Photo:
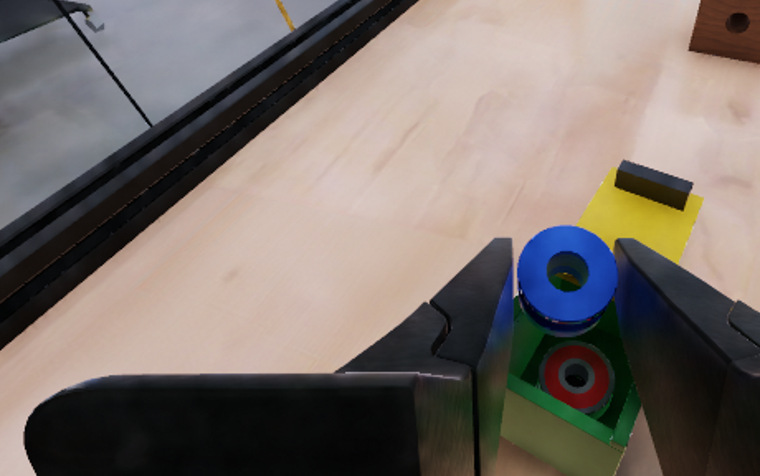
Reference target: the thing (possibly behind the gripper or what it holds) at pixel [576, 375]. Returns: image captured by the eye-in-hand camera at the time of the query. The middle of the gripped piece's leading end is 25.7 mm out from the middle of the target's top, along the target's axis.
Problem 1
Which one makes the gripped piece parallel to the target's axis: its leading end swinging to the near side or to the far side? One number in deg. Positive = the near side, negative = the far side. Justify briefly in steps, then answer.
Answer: If it were straight, the gripped piece would be seen about 34° from end-on
It's seen about 17° from end-on
Its top leans 34 - 17 = 17° to the near side, so its leading end points to the far side
Final answer: 17
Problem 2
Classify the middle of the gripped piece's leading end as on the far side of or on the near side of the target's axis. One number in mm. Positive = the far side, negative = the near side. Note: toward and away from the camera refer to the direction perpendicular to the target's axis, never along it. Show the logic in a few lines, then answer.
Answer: Leading end at [562, 291], target at [576, 375]
Gap along the axis ≈ 25.7 mm
Pushed straight on, it lands at [557, 347]
Its miss has a component of 24.6 px to the far side
Scale that way ≈ 3.76 px/mm
Offset = 24.6 / 3.76 = 6.5 mm
Final answer: 6.5
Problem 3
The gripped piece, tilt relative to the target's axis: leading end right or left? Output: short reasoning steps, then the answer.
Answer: Leading end at [562, 291]
10 mm back along its center line: [566, 277]
If it were straight, that would be at [565, 264]
The difference has a component of 2.6 px right
At about 4.88 px/mm, that's 2.6 / 4.88 = 0.5 mm
Its top leans asin(0.5 / 10) = 3° that way, so its leading end points left
Final answer: Left
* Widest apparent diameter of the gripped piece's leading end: 91 px
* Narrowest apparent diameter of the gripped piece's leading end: 87 px
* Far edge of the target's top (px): [580, 340]
